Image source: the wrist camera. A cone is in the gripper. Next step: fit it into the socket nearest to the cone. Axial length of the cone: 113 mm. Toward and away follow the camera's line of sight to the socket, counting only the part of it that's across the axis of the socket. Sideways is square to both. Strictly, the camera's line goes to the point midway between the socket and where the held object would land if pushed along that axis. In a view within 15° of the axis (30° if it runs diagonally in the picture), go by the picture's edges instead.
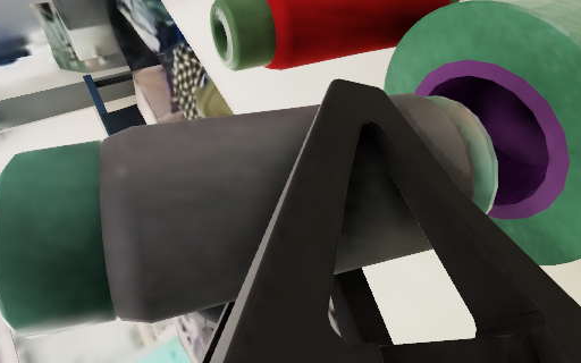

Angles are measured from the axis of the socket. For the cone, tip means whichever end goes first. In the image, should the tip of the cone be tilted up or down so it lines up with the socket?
up

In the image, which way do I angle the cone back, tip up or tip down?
Tip up

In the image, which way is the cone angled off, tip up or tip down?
Tip down
